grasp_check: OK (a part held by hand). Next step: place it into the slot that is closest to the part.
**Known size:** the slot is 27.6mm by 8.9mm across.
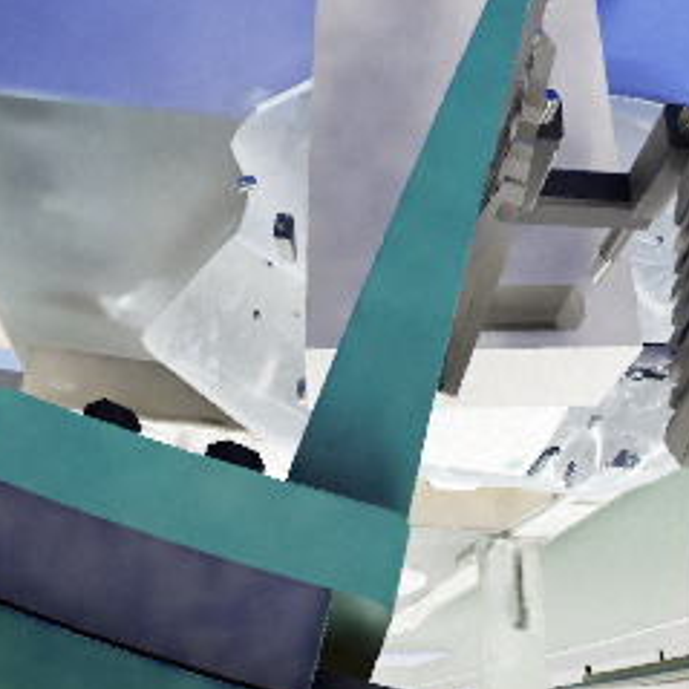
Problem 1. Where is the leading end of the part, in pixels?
(540, 273)
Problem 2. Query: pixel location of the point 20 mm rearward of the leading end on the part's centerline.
(569, 214)
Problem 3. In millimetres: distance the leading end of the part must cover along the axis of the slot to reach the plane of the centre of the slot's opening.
16.4 mm
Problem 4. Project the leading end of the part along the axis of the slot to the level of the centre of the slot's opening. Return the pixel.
(522, 311)
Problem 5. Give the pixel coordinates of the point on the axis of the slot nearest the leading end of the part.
(525, 269)
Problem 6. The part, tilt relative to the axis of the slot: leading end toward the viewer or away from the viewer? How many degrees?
1 deg toward
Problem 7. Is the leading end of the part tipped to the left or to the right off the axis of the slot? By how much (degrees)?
0 deg
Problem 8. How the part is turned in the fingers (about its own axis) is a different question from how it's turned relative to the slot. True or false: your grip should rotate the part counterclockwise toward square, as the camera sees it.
False
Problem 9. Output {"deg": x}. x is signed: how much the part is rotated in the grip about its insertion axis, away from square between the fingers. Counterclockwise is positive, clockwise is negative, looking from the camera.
{"deg": 14}
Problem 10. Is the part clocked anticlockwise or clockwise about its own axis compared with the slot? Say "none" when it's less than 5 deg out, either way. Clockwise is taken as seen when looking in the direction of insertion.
none
